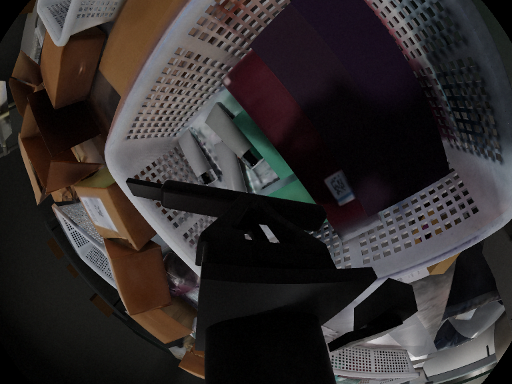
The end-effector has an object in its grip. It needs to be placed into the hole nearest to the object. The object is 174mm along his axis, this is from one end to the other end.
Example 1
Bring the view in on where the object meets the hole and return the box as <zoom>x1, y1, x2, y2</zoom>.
<zoom>220, 94, 510, 384</zoom>
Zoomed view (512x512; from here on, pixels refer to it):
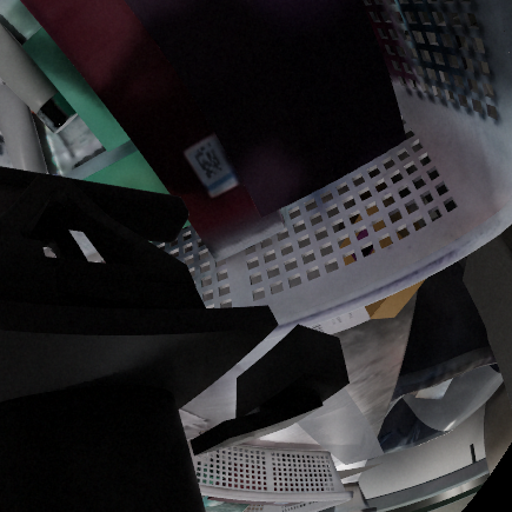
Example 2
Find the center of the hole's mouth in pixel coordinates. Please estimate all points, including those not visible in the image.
(364, 244)
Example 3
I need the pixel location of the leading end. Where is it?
(179, 220)
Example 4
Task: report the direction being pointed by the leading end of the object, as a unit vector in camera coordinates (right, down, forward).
[0.96, 0.17, 0.23]
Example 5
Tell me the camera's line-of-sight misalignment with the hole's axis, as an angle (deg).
43°
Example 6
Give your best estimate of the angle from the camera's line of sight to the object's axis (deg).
57°
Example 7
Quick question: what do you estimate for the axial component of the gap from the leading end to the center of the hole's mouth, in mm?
154.1 mm
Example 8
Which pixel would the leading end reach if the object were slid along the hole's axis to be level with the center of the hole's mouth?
(375, 245)
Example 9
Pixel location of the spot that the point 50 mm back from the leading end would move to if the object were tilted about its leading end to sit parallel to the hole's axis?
(87, 206)
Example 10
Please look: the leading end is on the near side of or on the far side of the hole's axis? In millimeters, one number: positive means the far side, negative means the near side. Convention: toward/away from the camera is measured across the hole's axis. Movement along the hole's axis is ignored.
-11.9
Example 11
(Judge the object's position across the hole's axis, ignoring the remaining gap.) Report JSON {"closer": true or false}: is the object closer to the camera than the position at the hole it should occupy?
{"closer": true}
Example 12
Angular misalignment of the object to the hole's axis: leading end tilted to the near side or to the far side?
far side
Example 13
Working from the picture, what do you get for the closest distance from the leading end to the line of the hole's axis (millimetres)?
11.9 mm
